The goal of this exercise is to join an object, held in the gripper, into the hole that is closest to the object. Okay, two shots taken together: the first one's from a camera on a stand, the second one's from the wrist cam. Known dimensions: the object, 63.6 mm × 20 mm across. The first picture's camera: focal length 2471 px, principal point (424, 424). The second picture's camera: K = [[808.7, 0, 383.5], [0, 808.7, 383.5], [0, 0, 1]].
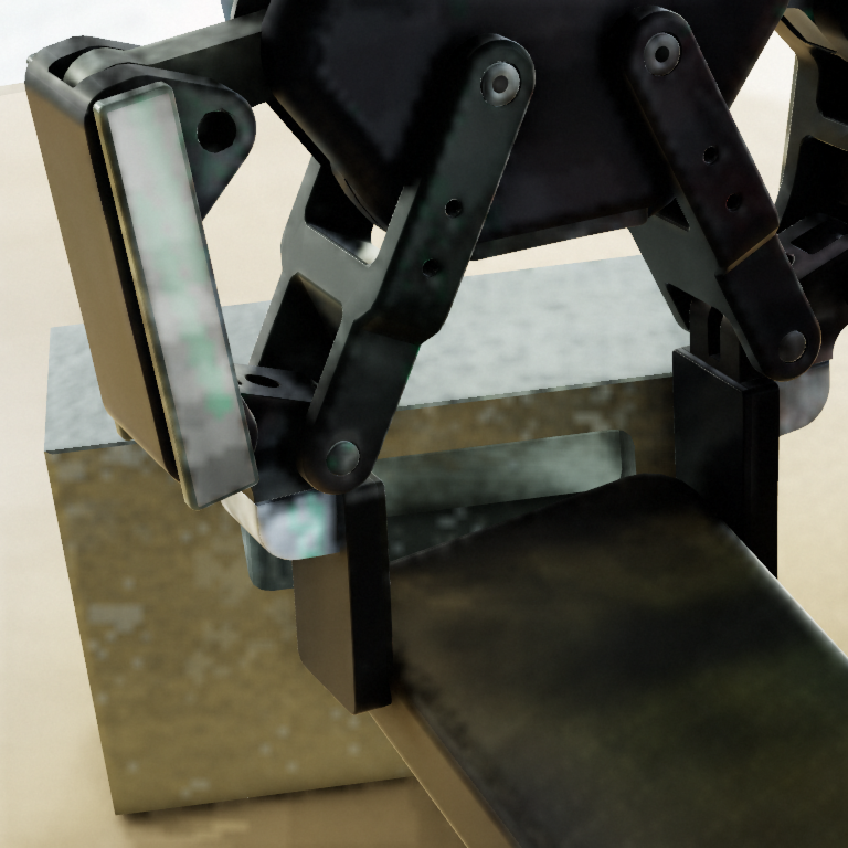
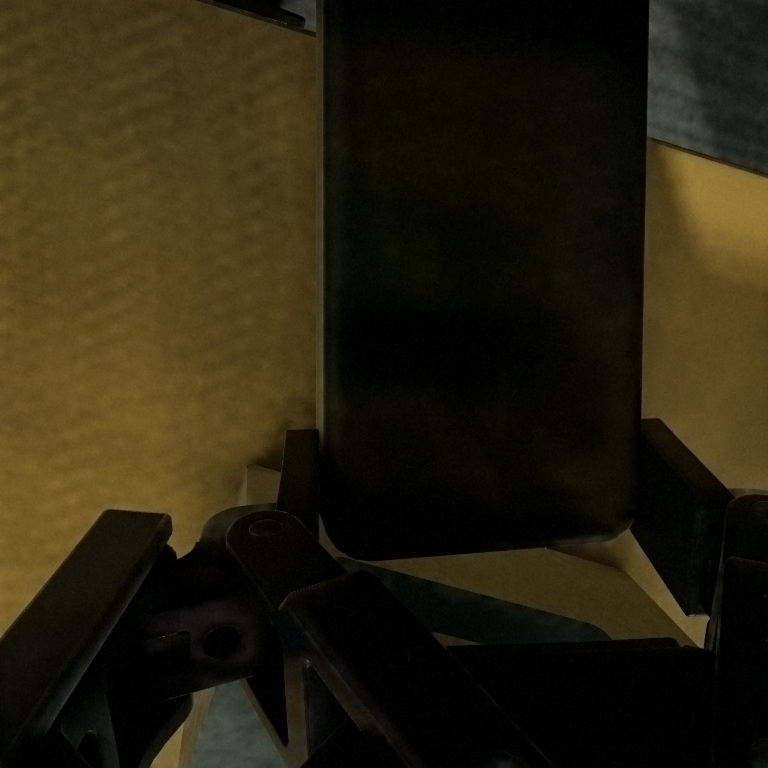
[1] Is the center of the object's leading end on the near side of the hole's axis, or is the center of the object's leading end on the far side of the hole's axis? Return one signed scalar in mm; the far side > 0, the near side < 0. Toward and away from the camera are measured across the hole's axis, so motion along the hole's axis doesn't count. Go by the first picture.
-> +1.7
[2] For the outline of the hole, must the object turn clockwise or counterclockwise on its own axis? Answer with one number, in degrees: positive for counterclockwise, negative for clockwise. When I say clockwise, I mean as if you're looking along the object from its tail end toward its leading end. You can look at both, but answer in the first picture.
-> +1
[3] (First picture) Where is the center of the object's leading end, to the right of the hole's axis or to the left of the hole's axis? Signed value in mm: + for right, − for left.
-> +8.5
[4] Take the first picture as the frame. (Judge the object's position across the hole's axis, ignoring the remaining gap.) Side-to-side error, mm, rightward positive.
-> 8.5 mm
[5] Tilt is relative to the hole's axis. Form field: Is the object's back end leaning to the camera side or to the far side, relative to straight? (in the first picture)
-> The back end leans 7° to the far side.
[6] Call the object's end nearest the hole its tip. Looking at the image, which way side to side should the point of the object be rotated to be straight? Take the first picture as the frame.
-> Right
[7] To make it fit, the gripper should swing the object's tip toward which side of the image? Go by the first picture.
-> Right
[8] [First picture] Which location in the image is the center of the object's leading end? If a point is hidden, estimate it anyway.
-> (503, 560)
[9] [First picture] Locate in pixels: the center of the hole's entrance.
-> (440, 511)
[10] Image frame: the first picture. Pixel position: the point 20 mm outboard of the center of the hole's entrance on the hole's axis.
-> (453, 579)
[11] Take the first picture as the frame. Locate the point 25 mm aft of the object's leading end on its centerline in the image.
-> (577, 650)
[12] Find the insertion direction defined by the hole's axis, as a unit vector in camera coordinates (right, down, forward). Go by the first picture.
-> [-0.10, -0.52, 0.85]
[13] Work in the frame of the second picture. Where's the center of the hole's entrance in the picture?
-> (485, 618)
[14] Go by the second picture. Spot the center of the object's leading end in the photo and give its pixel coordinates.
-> (473, 541)
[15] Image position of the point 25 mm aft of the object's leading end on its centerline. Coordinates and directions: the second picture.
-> (474, 421)
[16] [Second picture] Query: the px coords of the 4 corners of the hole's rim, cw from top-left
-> (329, 553), (602, 626), (649, 686), (340, 608)
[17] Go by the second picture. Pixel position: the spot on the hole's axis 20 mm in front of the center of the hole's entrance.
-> (520, 533)
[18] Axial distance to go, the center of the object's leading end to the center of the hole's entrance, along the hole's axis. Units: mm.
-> 15.3 mm
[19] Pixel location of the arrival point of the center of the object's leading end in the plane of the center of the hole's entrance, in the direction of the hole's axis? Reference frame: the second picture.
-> (447, 606)
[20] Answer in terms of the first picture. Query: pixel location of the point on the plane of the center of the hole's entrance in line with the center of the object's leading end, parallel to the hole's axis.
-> (491, 508)
